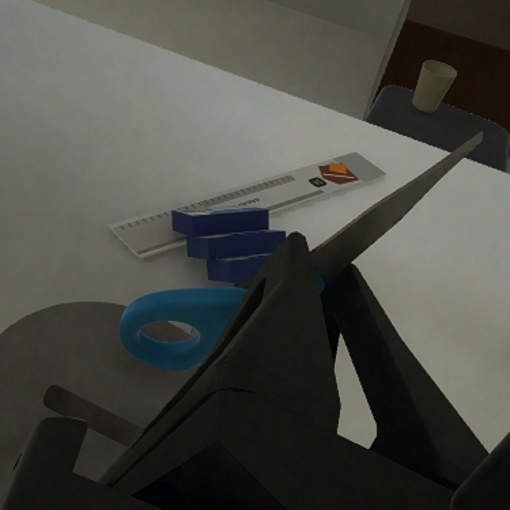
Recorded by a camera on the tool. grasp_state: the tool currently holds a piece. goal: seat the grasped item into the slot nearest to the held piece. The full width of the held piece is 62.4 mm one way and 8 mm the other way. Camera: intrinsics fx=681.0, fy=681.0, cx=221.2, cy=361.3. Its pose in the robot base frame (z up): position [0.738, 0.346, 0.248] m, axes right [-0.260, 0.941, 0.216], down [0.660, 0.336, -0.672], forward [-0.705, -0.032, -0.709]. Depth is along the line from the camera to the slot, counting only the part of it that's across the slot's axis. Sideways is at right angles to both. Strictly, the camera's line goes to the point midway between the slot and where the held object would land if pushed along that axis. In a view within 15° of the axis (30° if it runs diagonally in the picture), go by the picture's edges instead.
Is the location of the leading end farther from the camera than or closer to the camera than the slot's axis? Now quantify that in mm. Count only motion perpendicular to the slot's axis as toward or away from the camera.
Farther, 26.6 mm

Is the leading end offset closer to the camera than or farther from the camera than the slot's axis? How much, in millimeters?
Farther, 26.6 mm
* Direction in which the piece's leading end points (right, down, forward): [-0.45, 0.35, 0.82]

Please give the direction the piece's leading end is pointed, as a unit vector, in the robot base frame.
[-0.23, -0.33, -0.91]
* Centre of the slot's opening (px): x=133, y=436

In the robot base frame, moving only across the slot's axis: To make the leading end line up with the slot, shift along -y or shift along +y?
-y

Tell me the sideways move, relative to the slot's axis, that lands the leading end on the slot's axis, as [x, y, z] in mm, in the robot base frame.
[26.1, -5.3, 0.9]
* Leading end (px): x=188, y=373

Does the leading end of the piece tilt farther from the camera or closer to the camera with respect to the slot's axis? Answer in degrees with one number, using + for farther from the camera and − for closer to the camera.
11

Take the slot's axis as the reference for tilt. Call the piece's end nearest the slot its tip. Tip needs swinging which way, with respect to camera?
Toward the camera.
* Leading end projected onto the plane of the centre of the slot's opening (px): x=173, y=389

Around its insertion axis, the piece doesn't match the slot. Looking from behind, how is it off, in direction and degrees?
Counter-clockwise by 6°

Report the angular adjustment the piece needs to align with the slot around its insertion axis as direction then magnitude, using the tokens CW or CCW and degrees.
CW 6
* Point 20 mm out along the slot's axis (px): x=160, y=409
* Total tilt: 12 degrees
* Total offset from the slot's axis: 26.6 mm
